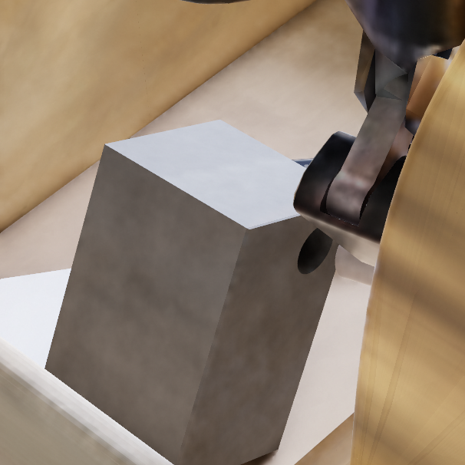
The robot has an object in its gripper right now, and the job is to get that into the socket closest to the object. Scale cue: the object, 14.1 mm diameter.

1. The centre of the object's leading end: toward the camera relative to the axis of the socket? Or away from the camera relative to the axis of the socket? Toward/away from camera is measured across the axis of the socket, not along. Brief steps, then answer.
Leading end at [344, 252], socket at [315, 249]
Gap along the axis ≈ 11.2 mm
Pushed straight in, it lands at [314, 235]
Its miss has a component of 8.2 px toward the camera
Scale that way ≈ 1.59 px/mm
Offset = 8.2 / 1.59 = 5.2 mm
So: Toward
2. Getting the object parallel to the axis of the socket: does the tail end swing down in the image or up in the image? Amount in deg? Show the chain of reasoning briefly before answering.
Leading end at [344, 252]
10 mm back along its center line: [373, 261]
If it were straight, that would be at [371, 268]
The difference has a component of 7.0 px up in the image
At about 3.49 px/mm, that's 7.0 / 3.49 = 2.0 mm
Its tail end leans asin(2.0 / 10) = 12° that way, so its leading end points down in the image
So: 12 degrees down
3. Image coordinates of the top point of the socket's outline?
[329, 225]
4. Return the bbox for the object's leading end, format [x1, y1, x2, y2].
[331, 229, 357, 275]
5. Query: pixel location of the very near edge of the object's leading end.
[333, 246]
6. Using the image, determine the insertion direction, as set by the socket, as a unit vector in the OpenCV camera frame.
[-0.76, -0.45, 0.46]
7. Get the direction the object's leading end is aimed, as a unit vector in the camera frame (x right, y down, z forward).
[-0.83, -0.26, 0.50]
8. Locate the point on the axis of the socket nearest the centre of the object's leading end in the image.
[345, 266]
